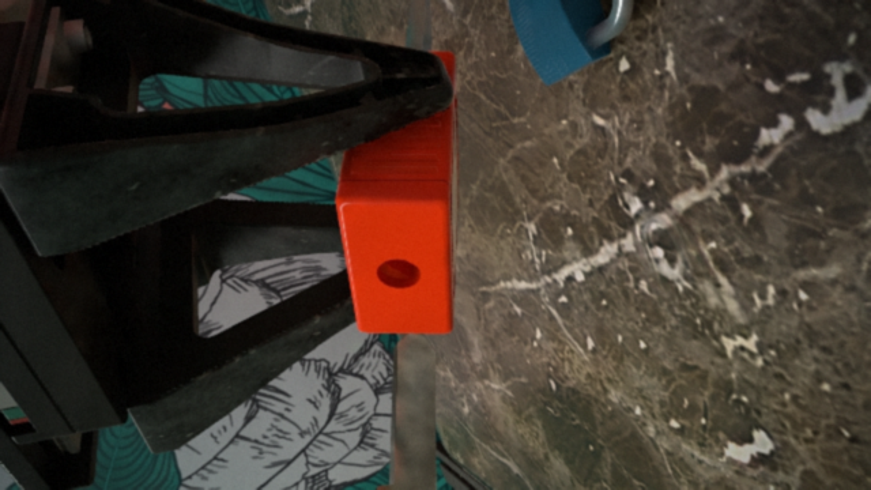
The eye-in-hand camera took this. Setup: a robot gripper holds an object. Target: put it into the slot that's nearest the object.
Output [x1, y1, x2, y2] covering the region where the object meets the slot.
[250, 210, 530, 490]
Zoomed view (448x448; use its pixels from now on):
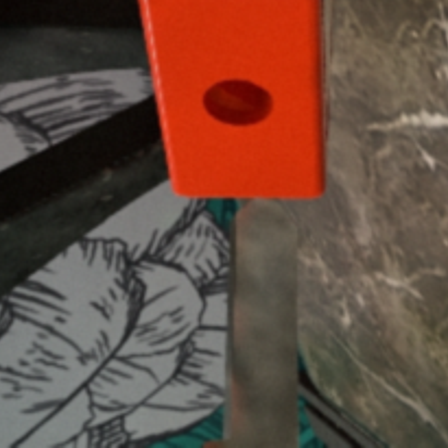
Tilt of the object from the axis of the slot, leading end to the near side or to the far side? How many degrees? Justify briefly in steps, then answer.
Leading end at (263, 203)
20 mm back along its center line: (261, 366)
If it were straight, that would be at (251, 363)
The difference has a component of 2.8 px to the far side
At about 5.07 px/mm, that's 2.8 / 5.07 = 0.6 mm
Its back end leans asin(0.6 / 20) = 2° that way, so its leading end points to the near side
=> near side, 2 deg
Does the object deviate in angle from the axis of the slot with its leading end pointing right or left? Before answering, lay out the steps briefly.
Leading end at (263, 203)
20 mm back along its center line: (261, 366)
If it were straight, that would be at (251, 363)
The difference has a component of 9.7 px right
At about 9.98 px/mm, that's 9.7 / 9.98 = 1.0 mm
Its back end leans asin(1.0 / 20) = 3° that way, so its leading end points left
=> left
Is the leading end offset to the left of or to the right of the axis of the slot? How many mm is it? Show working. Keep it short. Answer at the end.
Leading end at (263, 203), slot at (238, 102)
Gap along the axis ≈ 14.5 mm
Pushed straight in, it lands at (271, 104)
Its miss has a component of 33.0 px right
Scale that way ≈ 8.46 px/mm
Offset = 33.0 / 8.46 = 3.9 mm
=> right, 3.9 mm
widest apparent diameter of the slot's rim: 71 px
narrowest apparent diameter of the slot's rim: 46 px
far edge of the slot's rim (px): (236, 125)
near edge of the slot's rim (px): (239, 79)
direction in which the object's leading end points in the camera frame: [0.00, -0.75, 0.66]
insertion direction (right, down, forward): [0.04, -0.73, 0.69]
